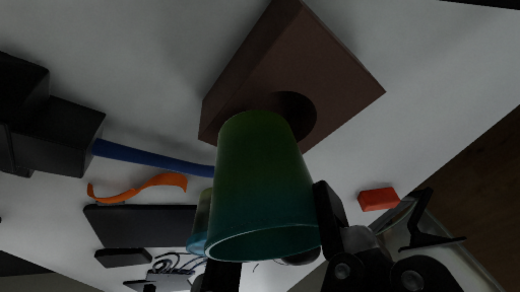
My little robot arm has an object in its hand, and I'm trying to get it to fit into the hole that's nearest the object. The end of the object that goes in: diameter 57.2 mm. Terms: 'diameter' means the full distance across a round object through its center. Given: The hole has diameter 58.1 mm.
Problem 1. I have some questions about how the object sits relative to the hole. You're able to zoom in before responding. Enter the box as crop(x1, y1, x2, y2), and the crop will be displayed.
crop(170, 60, 390, 280)
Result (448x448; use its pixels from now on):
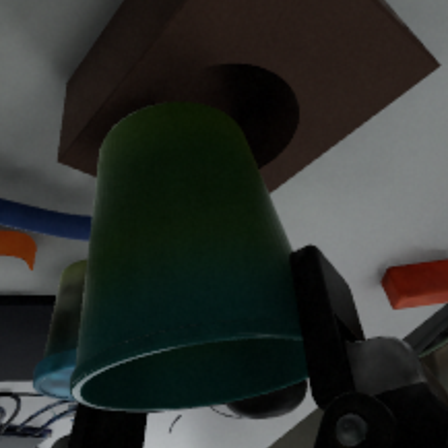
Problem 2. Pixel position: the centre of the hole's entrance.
[222, 130]
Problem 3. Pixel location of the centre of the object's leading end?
[172, 152]
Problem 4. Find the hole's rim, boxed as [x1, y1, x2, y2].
[144, 63, 299, 181]
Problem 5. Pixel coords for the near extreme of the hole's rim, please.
[214, 65]
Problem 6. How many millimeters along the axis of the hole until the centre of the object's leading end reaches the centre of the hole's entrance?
9.2 mm
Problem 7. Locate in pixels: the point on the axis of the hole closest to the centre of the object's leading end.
[226, 147]
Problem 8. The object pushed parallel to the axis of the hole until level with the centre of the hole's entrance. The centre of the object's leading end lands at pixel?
[170, 135]
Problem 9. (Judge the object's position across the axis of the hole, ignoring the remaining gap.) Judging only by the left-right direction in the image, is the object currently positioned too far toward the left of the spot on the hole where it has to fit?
Yes
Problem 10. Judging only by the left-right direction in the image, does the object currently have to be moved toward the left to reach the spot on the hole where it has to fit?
No
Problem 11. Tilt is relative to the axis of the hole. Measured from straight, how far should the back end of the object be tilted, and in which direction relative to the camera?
4°, toward the camera
